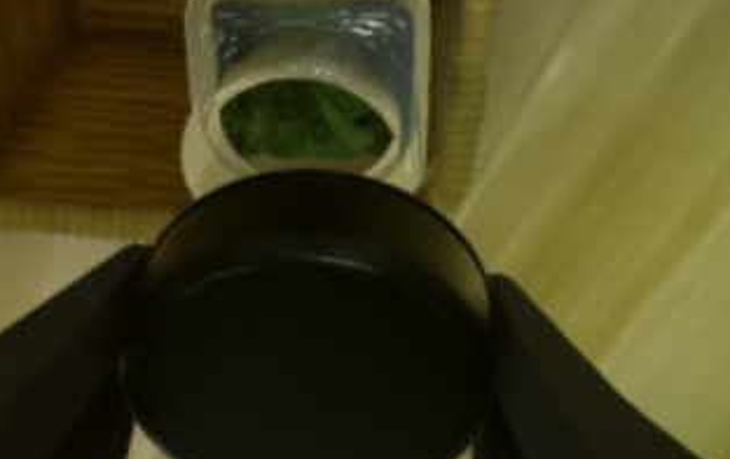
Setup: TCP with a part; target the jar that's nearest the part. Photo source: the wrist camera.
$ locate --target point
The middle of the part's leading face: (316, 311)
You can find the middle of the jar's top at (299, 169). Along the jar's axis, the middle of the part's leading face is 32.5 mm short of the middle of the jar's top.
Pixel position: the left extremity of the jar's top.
(179, 153)
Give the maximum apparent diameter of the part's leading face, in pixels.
351
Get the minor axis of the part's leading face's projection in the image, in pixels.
260
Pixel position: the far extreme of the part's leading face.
(298, 427)
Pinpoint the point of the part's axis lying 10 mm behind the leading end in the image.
(309, 372)
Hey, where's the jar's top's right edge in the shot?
(416, 185)
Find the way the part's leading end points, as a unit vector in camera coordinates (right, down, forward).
[0.01, -0.51, 0.86]
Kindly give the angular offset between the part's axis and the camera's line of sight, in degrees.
44
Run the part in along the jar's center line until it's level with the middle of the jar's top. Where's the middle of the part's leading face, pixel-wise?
(333, 164)
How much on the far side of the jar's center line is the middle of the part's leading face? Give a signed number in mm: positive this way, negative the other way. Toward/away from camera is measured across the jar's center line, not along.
-2
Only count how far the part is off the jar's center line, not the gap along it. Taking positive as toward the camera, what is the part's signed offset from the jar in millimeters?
+2 mm
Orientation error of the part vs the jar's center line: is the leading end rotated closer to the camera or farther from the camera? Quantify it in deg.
0 deg
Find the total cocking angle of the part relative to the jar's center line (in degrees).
0
